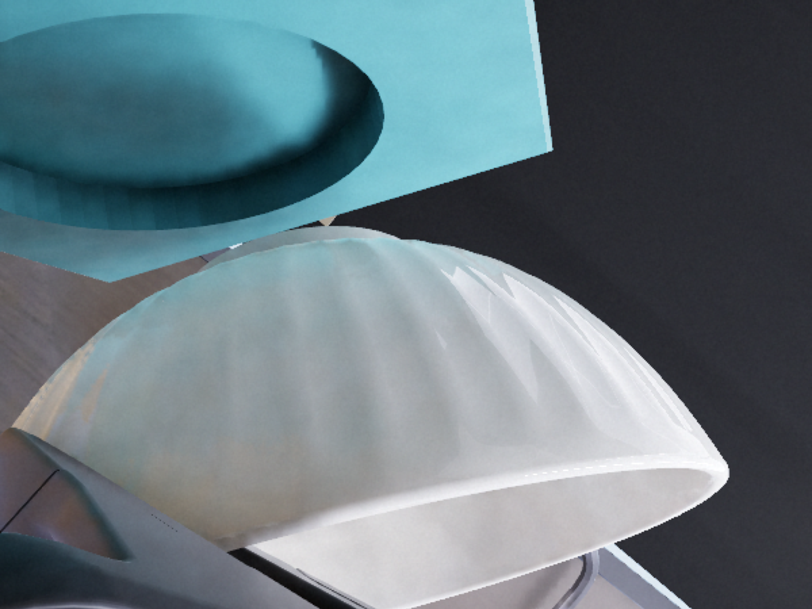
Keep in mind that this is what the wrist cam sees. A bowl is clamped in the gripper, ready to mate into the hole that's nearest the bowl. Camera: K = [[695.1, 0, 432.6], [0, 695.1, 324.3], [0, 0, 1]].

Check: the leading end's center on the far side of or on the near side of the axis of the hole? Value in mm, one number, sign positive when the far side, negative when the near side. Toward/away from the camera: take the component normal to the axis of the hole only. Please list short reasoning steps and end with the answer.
Leading end at (308,299), hole at (177,150)
Gap along the axis ≈ 24.9 mm
Pushed straight in, it lands at (289,198)
Its miss has a component of 60.3 px to the far side
Scale that way ≈ 2.03 px/mm
Offset = 60.3 / 2.03 = 29.7 mm
=> 29.7

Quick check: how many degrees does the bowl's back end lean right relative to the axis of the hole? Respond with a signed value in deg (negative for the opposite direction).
-1

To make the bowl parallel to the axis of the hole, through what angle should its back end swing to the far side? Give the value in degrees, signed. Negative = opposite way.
15
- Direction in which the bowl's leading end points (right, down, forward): [-0.24, -0.87, 0.42]
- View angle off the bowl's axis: 61 degrees
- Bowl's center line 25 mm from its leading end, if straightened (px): (328,405)
